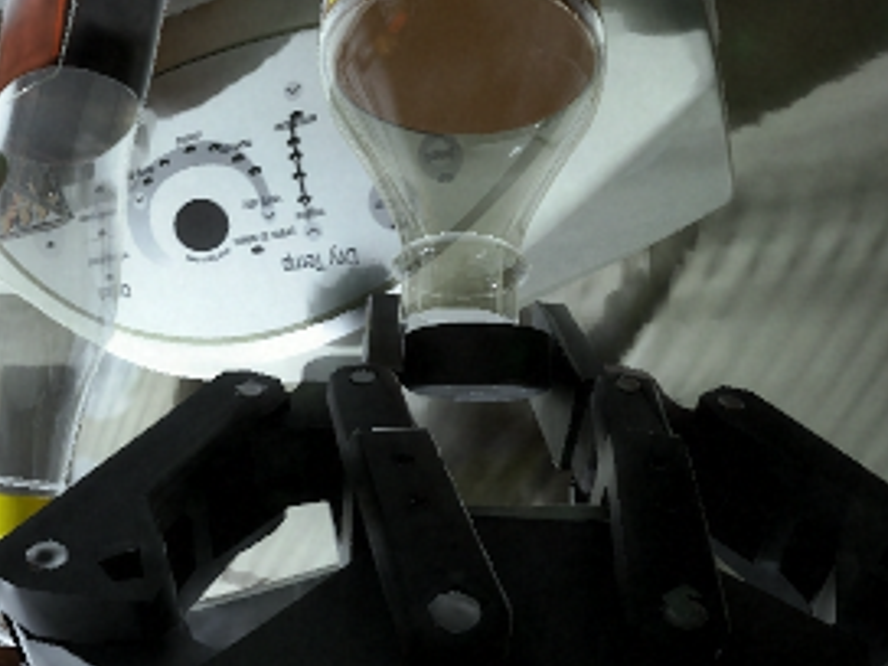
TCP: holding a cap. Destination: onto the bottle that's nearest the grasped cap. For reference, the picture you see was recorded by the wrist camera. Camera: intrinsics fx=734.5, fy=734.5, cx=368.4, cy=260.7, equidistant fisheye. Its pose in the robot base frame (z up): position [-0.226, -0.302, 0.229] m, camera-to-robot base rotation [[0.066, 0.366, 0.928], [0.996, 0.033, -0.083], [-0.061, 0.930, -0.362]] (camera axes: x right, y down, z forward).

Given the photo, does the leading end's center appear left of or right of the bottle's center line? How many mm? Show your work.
Leading end at (478, 337), bottle at (459, 326)
Gap along the axis ≈ 1.5 mm
Pushed straight on, it lands at (478, 330)
Its miss has a component of 19.2 px right
Scale that way ≈ 4.85 px/mm
Offset = 19.2 / 4.85 = 4.0 mm
Final answer: Right, 4.0 mm
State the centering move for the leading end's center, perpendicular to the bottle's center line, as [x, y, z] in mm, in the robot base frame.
[-2.2, -4.1, 0.0]
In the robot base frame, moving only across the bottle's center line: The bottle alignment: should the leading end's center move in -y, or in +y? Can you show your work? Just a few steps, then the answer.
Move right ≈ -4.0 mm, along [-0.06, 1.00, 0.00]
Move away from the camera ≈ -2.4 mm, along [1.00, 0.06, 0.00]
y: -4.0 × 1.0 + -2.4 × 0.06 = -4.1 mm
Final answer: -y
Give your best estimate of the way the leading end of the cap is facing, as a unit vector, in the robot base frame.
[-0.07, -0.01, -1.00]
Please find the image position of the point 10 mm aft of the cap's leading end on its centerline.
(477, 385)
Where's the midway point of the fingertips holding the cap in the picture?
(465, 334)
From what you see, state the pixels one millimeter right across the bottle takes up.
4.9
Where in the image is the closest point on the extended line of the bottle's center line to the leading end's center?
(459, 333)
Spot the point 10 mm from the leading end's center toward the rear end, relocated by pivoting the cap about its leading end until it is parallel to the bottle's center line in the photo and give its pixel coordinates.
(477, 384)
